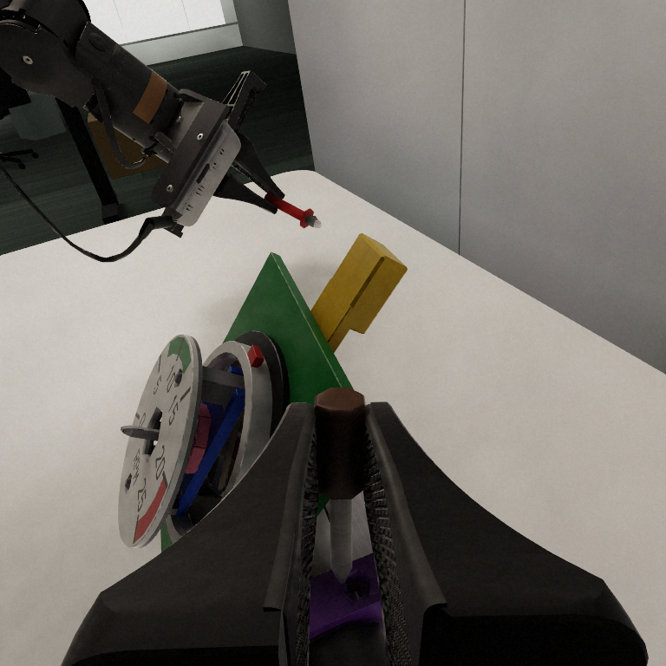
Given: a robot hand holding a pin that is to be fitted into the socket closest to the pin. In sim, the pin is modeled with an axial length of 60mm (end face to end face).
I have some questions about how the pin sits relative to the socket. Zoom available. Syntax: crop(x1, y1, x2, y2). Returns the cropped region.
crop(290, 480, 430, 620)
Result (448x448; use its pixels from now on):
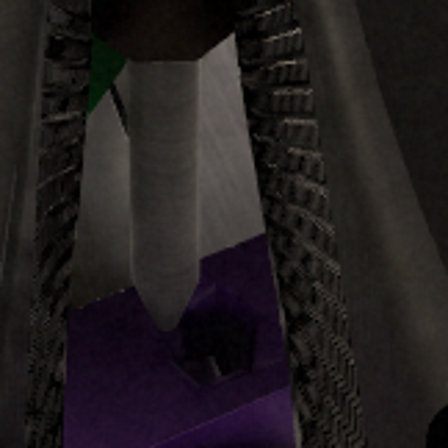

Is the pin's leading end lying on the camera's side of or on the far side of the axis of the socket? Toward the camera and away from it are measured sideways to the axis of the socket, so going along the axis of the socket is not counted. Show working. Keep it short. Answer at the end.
Bottom at [166, 322], socket at [206, 335]
Gap along the axis ≈ 2.4 mm
Pushed straight in, it lands at [169, 335]
Its miss has a component of 10.9 px away from the camera
Scale that way ≈ 11.25 px/mm
Offset = 10.9 / 11.25 = 1.0 mm
So: far side

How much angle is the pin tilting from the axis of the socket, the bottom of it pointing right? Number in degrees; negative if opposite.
-10

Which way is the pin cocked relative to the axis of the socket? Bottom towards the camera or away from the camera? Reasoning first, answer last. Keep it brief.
Bottom at [166, 322]
30 mm back along its center line: [163, 56]
If it were straight, that would be at [115, 130]
The difference has a component of 65.2 px away from the camera
At about 11.08 px/mm, that's 65.2 / 11.08 = 5.9 mm
Its back end leans asin(5.9 / 30) = 11° that way, so its bottom points towards the camera
So: towards

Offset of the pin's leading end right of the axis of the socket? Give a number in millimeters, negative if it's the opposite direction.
-3.2

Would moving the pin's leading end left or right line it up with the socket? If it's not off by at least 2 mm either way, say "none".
right

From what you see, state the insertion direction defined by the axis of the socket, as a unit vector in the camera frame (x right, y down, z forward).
[0.14, 0.80, 0.59]

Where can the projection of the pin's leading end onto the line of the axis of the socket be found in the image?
[203, 322]
